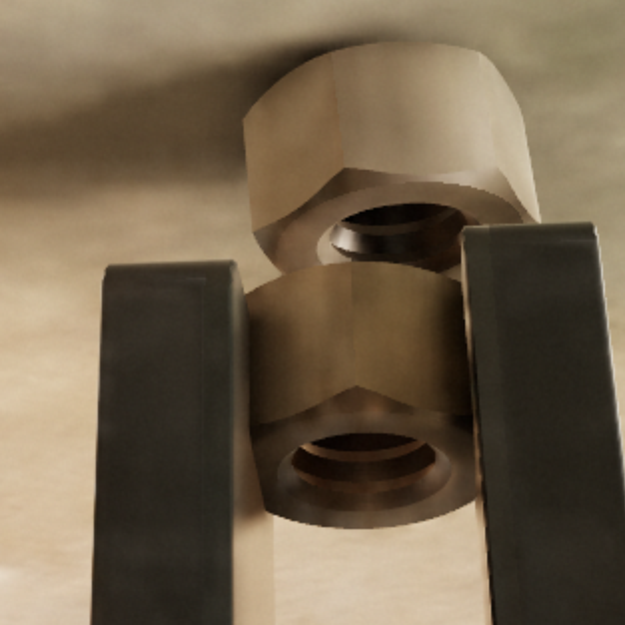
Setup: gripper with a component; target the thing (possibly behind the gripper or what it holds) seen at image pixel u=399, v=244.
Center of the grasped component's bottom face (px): (357, 327)
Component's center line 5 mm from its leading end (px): (361, 408)
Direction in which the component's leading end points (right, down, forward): [0.00, -0.77, 0.64]
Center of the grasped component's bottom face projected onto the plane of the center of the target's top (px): (351, 276)

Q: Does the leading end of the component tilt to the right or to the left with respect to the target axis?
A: Right

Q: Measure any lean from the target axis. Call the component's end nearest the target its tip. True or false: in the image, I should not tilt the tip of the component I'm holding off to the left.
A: False

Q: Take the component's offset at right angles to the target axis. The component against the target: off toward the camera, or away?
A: away

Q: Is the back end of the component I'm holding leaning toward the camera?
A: Yes.

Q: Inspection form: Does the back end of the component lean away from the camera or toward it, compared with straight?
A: The back end leans 5° toward the camera.
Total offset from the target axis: 4.3 mm
